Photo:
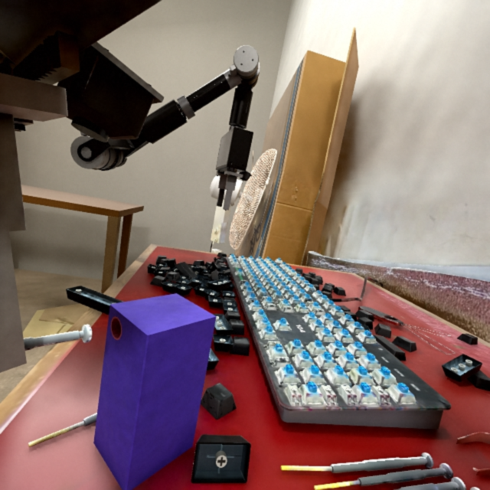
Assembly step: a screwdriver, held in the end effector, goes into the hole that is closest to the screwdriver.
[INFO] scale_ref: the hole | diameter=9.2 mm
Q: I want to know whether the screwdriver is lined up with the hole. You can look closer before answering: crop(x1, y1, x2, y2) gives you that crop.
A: crop(20, 240, 200, 420)
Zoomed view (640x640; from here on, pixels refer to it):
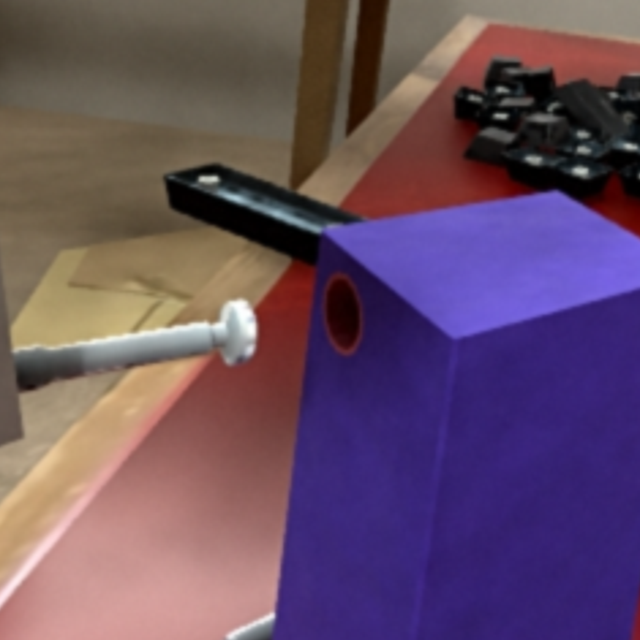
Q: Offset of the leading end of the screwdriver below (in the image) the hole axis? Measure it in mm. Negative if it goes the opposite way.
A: -0.5
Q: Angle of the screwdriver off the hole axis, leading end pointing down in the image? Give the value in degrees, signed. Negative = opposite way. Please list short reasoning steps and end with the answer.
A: Leading end at (247, 330)
20 mm back along its center line: (36, 367)
If it were straight, that would be at (38, 378)
The difference has a component of 11.1 px up in the image
At about 10.04 px/mm, that's 11.1 / 10.04 = 1.1 mm
Its tail end leans asin(1.1 / 20) = 3° that way, so its leading end points down in the image
Final answer: 3
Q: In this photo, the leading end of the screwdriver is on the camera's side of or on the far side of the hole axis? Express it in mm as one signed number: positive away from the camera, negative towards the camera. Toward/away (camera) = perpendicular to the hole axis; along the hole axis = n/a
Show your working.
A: Leading end at (247, 330), hole at (342, 313)
Gap along the axis ≈ 12.6 mm
Pushed straight in, it lands at (353, 306)
Its miss has a component of 12.5 px towards the camera
Scale that way ≈ 3.71 px/mm
Offset = 12.5 / 3.71 = 3.4 mm
Final answer: -3.4
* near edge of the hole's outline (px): (359, 309)
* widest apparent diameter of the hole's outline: 72 px
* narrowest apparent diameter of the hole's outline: 33 px
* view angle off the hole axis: 65°
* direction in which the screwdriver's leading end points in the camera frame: [0.66, 0.05, 0.75]
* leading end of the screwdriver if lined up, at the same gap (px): (237, 337)
